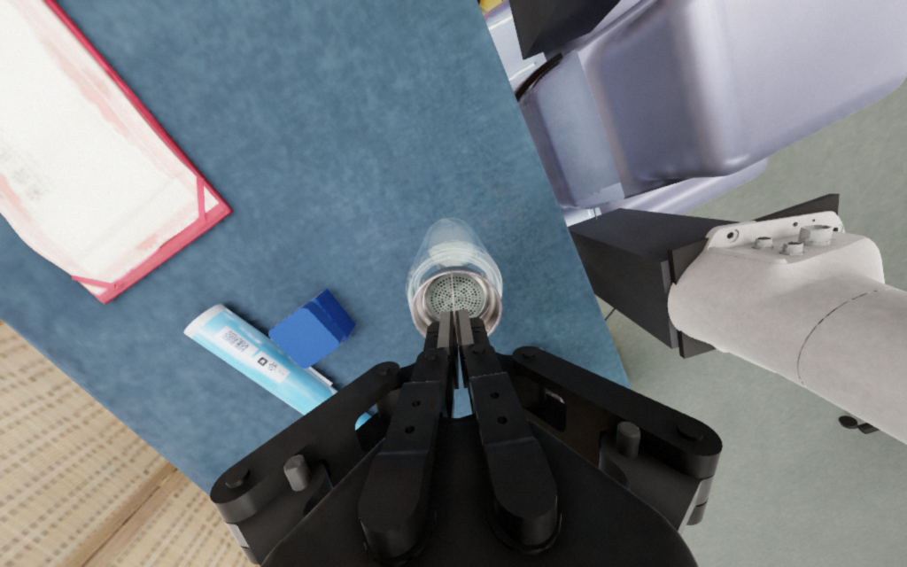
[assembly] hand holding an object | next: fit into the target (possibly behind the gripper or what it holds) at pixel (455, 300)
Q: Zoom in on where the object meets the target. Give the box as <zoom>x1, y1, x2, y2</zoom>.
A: <zoom>400, 190, 550, 340</zoom>
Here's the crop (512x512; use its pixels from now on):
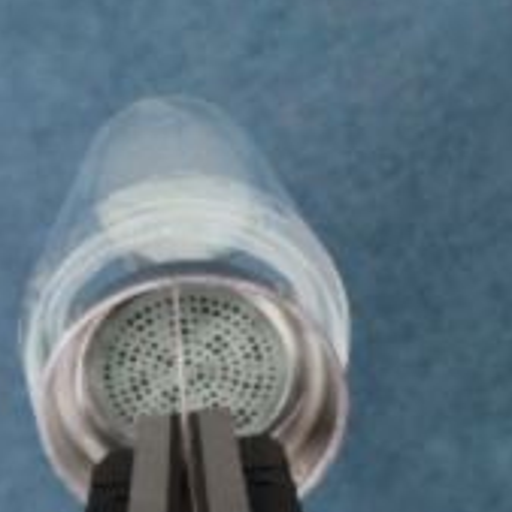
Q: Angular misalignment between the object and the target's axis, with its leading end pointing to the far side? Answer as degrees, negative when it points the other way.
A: -8.4
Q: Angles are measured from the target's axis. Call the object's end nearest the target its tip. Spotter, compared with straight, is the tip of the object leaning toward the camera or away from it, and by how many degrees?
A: Toward the camera, 8.4°
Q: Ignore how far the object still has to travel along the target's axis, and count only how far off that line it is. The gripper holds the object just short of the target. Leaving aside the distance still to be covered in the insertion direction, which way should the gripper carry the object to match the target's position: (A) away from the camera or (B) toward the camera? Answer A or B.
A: A
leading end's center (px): (189, 372)
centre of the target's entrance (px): (187, 378)
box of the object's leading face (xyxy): [68, 262, 310, 470]
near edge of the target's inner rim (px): (173, 241)
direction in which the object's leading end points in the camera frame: [-0.03, -0.45, 0.89]
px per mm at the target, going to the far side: 5.0
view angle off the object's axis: 30.1°
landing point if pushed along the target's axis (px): (188, 363)
